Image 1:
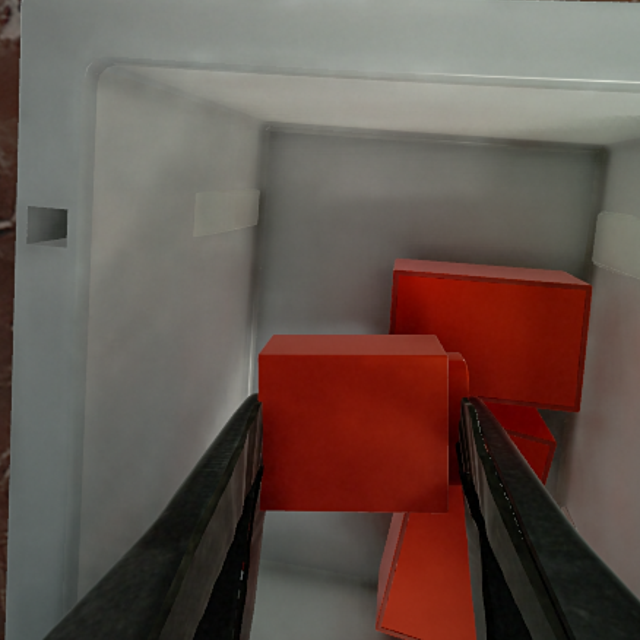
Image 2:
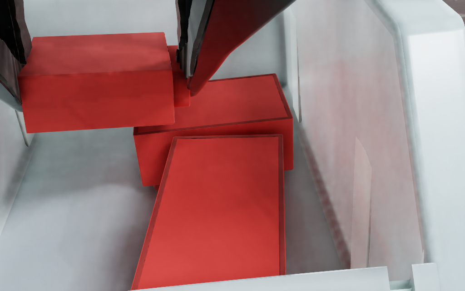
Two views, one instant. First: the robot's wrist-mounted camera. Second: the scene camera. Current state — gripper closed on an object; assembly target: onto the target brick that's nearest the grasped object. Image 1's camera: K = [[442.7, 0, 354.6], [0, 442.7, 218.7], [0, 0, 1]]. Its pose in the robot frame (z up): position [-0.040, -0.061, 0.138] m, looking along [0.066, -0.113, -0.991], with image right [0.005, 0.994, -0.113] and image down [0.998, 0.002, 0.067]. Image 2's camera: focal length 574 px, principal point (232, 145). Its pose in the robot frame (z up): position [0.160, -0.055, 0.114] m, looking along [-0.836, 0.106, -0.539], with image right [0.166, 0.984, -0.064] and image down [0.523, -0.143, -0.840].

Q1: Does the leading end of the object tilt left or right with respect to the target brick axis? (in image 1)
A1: Left

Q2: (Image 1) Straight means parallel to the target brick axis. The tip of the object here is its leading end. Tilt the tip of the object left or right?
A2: Right

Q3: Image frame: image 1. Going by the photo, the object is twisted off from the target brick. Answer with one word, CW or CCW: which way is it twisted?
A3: CCW

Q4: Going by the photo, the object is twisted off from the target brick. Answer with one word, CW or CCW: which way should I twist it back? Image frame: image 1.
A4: CW

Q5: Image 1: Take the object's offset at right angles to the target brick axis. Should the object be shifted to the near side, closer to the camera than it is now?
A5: Yes

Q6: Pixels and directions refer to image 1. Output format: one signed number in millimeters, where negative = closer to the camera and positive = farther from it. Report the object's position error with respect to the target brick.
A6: 9

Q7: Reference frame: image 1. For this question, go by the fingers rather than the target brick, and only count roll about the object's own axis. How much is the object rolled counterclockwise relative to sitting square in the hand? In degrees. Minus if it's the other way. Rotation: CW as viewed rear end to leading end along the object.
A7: -0.7

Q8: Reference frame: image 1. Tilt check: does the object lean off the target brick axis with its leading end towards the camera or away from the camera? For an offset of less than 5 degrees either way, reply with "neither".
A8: neither
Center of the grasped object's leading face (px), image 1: (354, 401)
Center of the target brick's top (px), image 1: (485, 340)
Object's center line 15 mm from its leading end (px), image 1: (352, 432)
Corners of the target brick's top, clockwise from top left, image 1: (392, 268), (593, 284), (581, 413), (384, 392)
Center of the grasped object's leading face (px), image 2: (103, 104)
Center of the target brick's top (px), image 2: (210, 101)
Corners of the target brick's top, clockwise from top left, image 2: (136, 86), (276, 72), (294, 118), (132, 135)
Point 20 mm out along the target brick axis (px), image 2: (204, 43)
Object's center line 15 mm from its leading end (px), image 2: (98, 54)
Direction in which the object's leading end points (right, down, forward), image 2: [-0.01, 0.88, 0.48]
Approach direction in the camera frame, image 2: [0.06, 0.84, 0.54]
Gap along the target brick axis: 10 mm
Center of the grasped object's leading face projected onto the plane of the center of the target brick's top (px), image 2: (110, 134)
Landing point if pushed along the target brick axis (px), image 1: (359, 382)
